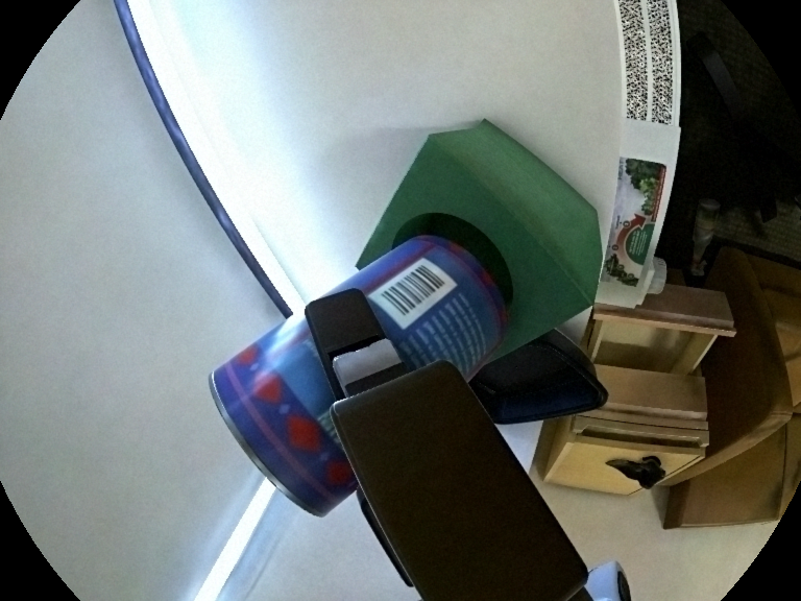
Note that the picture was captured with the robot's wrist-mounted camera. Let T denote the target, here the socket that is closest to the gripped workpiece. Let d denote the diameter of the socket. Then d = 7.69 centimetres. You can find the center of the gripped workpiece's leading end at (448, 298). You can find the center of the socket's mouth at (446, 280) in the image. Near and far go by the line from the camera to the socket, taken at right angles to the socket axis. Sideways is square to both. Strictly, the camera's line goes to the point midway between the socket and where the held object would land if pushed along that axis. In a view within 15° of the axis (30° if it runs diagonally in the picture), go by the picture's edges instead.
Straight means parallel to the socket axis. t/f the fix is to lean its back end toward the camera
true
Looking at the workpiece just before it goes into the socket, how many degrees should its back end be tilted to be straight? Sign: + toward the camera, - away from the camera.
+10°
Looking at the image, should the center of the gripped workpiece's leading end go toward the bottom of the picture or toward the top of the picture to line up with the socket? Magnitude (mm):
8 mm up
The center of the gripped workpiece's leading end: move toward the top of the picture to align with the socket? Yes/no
Yes
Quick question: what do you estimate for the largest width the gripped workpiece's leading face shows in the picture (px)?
139
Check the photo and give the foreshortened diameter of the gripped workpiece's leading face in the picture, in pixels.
82
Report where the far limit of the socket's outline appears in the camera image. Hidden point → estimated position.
(415, 311)
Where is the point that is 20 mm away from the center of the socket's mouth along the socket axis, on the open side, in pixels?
(425, 299)
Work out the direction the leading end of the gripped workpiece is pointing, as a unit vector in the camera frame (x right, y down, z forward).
[0.71, -0.53, 0.46]
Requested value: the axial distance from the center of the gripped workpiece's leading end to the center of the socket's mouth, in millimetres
8
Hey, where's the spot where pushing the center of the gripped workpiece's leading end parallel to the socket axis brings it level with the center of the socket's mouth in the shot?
(456, 290)
